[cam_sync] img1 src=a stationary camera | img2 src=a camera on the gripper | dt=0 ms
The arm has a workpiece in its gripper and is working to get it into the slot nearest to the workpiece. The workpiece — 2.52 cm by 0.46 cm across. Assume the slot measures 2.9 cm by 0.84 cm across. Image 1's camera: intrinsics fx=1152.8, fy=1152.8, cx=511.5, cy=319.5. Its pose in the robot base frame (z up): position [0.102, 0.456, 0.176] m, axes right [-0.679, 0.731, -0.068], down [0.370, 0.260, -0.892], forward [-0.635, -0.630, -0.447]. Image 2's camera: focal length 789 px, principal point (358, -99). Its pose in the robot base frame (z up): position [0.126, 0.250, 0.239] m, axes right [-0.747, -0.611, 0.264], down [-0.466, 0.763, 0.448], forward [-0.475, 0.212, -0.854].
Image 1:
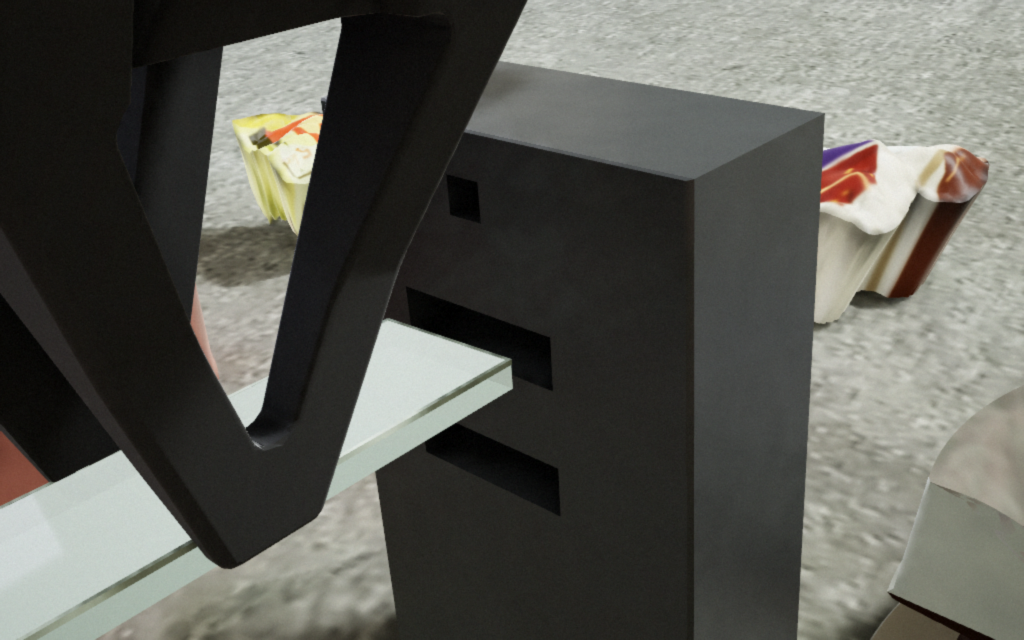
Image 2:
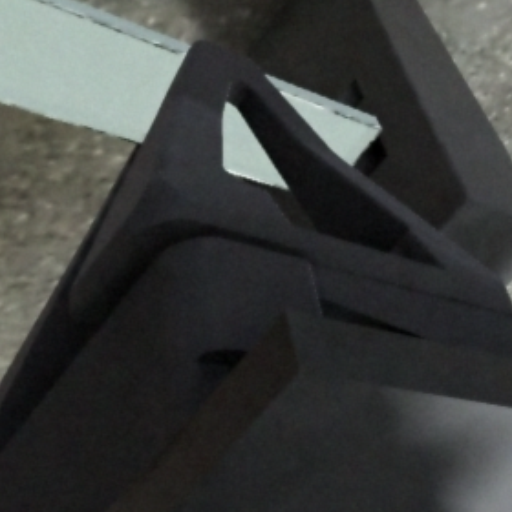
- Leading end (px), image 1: (448, 351)
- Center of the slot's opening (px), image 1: (476, 336)
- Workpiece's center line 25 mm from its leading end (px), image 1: (318, 421)
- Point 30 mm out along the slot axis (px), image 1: (312, 425)
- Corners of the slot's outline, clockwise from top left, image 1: (405, 286), (550, 337), (553, 391), (411, 335)
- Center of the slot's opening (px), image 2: (347, 183)
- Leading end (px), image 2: (350, 159)
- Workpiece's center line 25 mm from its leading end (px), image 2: (269, 131)
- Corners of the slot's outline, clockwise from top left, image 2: (377, 131), (387, 155), (316, 235), (309, 209)
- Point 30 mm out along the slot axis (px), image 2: (250, 145)
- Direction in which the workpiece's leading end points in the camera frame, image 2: [0.76, 0.43, 0.49]
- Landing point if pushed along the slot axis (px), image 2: (354, 161)
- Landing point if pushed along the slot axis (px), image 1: (456, 347)

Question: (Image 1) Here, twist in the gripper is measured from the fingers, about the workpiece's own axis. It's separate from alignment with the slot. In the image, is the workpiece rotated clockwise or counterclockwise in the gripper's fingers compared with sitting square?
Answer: counterclockwise

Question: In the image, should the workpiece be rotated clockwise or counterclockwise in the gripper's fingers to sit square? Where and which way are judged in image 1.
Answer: clockwise

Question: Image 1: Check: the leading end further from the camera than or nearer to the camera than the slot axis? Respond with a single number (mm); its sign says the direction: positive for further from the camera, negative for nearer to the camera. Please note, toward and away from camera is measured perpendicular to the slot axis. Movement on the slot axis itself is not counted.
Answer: 5.6

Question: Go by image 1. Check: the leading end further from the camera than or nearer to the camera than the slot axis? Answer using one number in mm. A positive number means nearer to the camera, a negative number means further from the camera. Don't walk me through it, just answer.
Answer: -5.6

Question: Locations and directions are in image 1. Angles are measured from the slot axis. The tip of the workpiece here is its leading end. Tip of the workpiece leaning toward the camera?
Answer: No

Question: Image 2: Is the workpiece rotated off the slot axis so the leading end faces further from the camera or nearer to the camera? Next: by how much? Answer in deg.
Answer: 0.2° further

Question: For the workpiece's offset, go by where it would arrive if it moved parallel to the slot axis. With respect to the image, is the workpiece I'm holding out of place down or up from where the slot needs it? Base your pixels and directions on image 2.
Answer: up

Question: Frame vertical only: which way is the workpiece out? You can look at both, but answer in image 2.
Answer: Toward the top
